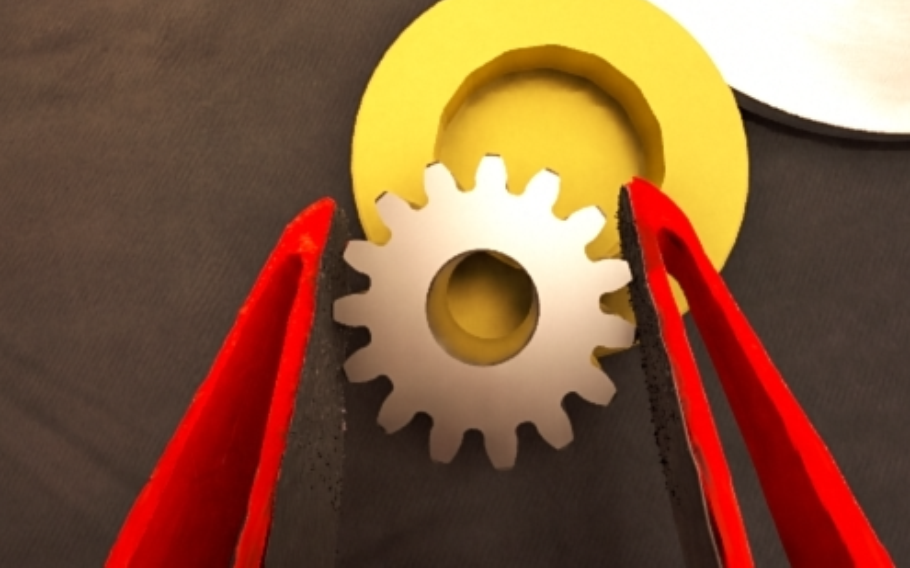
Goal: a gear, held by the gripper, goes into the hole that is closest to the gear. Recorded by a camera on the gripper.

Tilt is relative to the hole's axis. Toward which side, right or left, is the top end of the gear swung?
left
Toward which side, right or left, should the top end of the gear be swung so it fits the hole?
right
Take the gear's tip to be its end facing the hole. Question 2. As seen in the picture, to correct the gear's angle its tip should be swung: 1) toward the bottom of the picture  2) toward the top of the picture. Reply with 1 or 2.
1
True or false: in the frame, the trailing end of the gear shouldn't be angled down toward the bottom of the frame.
True
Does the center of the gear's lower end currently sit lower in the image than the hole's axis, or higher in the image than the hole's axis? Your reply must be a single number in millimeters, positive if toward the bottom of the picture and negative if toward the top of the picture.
25.0
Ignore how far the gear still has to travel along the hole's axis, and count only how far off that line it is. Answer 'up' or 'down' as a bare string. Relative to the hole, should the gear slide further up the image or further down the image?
up
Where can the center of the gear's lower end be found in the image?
(489, 293)
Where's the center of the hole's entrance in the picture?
(548, 154)
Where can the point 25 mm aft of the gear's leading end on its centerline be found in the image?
(482, 306)
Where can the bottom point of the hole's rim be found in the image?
(551, 273)
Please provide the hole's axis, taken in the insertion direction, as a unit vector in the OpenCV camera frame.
[0.02, 0.21, 0.98]
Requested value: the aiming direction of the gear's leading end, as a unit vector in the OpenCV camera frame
[0.07, 0.17, 0.98]
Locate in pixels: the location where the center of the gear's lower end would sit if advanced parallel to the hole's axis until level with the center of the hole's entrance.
(489, 293)
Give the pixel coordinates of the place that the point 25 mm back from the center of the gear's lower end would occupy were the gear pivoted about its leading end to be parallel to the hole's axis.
(490, 297)
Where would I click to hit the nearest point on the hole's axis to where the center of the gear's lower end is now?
(550, 151)
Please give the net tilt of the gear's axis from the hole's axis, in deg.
3.6 deg
